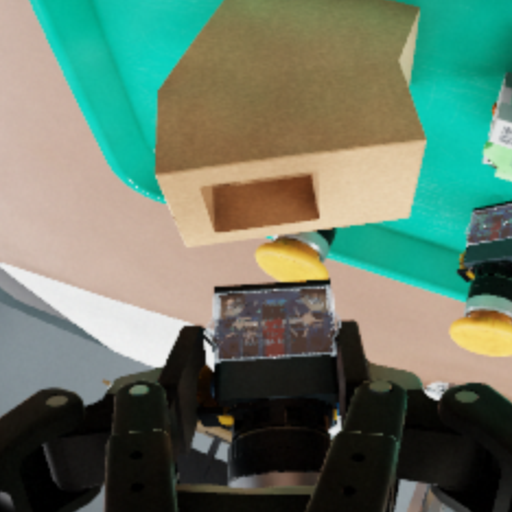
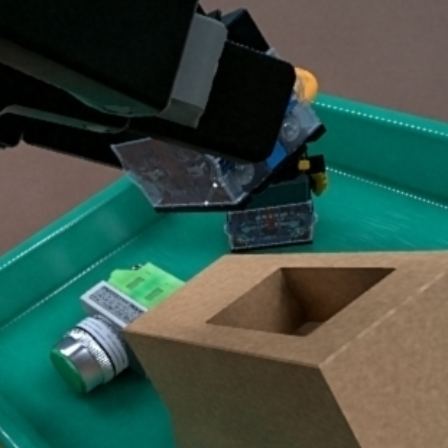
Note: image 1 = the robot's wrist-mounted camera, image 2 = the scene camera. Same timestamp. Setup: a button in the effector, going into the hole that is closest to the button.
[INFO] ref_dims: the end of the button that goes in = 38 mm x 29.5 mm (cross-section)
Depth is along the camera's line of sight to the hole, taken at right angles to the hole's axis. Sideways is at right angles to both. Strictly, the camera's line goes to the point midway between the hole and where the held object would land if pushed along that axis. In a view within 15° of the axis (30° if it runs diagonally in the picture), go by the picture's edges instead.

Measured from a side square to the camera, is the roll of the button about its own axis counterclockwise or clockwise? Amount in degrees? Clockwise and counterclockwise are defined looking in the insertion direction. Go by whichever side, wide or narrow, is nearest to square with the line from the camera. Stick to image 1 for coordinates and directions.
counterclockwise, 3 degrees
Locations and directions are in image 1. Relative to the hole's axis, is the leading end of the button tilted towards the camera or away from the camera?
away
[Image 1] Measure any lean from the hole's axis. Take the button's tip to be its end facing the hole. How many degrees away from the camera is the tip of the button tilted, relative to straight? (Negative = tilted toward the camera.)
9°
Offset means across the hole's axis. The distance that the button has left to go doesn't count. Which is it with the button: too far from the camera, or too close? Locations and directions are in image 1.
Too far from the camera, 1.5 mm.
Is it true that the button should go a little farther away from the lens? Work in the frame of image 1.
No
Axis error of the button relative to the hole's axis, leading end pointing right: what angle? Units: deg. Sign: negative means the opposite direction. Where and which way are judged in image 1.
+4
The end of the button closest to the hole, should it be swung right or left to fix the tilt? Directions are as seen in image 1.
It should be swung left.
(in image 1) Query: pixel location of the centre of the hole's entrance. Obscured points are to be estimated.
(263, 204)
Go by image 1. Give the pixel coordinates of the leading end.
(275, 307)
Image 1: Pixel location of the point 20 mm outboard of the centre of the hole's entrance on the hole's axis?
(269, 254)
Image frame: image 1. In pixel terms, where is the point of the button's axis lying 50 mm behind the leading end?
(282, 461)
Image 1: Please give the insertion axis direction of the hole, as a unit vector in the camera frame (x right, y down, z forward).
[-0.13, -0.85, 0.52]
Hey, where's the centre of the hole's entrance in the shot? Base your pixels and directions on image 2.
(291, 298)
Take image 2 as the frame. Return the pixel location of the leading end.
(234, 176)
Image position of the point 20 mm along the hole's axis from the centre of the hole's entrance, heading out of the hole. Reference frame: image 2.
(259, 237)
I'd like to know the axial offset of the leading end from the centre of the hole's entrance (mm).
38.1 mm
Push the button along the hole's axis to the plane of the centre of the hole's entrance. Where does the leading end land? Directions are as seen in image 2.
(295, 295)
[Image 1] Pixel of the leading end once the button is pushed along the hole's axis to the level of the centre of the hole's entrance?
(263, 206)
